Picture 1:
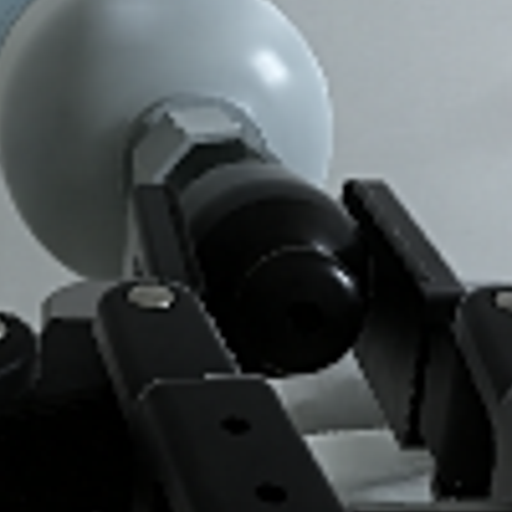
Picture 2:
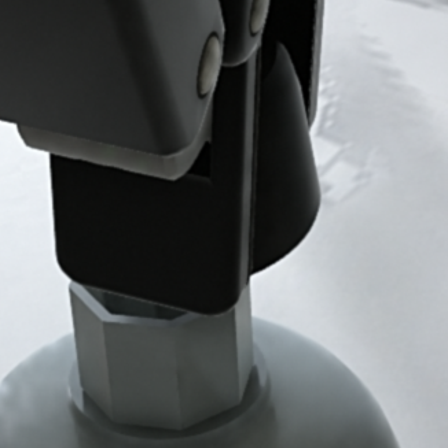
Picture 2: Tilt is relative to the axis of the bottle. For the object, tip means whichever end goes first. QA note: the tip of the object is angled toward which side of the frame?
Right
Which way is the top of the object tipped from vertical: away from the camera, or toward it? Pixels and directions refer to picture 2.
toward
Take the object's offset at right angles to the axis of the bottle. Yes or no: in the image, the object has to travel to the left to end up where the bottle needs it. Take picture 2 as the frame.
Yes
